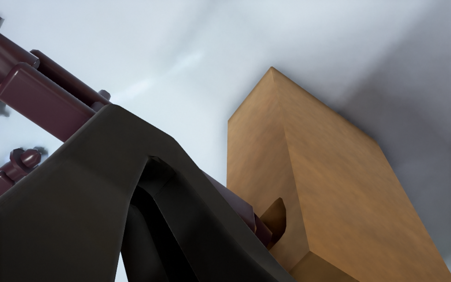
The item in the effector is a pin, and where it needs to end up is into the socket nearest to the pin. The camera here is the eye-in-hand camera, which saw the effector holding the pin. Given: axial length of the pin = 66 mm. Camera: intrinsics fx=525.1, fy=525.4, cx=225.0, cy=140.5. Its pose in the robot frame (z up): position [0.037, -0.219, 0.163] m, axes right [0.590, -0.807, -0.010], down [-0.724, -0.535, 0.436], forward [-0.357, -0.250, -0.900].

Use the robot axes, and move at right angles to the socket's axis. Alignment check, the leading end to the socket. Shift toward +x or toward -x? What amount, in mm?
+x, 1.9 mm
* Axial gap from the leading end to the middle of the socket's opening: 0.4 mm
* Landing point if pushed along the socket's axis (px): [263, 243]
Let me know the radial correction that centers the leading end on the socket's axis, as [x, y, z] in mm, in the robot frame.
[1.9, 0.0, -2.8]
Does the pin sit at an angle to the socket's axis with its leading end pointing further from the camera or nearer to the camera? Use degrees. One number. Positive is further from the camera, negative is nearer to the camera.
+5
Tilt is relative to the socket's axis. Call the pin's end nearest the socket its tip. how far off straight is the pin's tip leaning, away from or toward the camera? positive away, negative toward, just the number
+5°
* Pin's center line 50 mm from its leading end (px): [30, 81]
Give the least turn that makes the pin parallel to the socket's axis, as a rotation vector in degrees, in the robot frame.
[-3, 0, 5]
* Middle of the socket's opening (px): [268, 228]
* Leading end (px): [262, 242]
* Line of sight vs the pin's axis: 62°
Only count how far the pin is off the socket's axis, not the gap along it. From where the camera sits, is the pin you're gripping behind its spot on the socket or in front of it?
In front
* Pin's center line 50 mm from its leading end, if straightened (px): [21, 95]
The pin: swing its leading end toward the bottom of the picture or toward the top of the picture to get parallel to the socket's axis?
Up
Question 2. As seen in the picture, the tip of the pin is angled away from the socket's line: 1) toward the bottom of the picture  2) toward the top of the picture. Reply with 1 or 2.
1
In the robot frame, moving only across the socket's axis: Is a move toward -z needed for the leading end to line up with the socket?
Yes
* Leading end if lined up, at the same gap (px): [267, 227]
